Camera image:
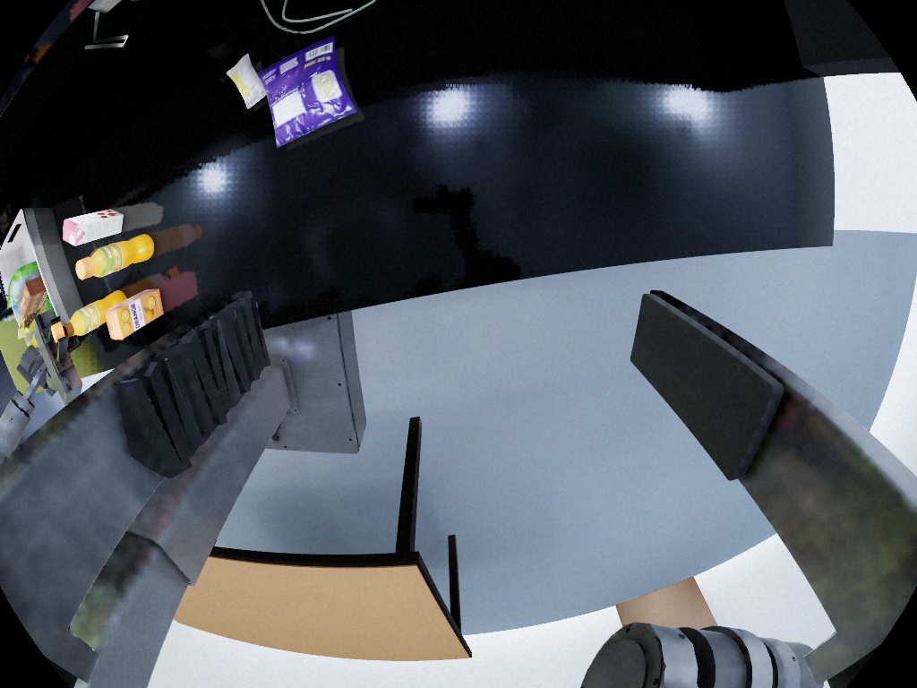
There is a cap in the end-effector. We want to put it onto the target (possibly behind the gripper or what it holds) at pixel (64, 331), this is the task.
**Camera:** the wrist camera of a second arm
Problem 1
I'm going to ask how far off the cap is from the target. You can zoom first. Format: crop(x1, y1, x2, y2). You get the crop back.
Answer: crop(10, 270, 110, 370)
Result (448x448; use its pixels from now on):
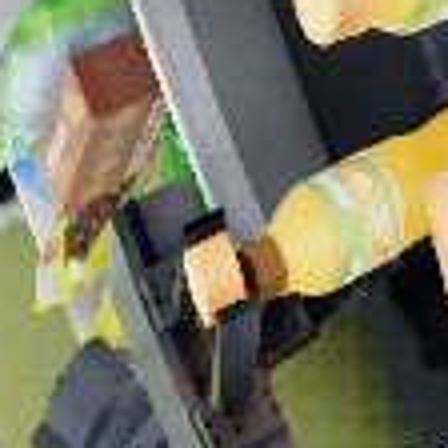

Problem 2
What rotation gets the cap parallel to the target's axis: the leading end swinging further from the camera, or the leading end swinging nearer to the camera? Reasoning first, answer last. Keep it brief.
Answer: If it were straight, the cap would be seen about 63° from end-on
It's seen about 80° from end-on
Its tail end leans 80 - 63 = 17° further from the camera, so its leading end points nearer to the camera
So: further
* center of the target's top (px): (245, 278)
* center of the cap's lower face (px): (233, 270)
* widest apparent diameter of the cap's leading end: 81 px
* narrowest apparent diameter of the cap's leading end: 12 px
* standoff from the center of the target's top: 7.0 mm
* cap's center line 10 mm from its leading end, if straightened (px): (216, 281)
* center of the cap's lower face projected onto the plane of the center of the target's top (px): (246, 263)
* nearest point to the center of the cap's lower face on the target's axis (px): (232, 285)
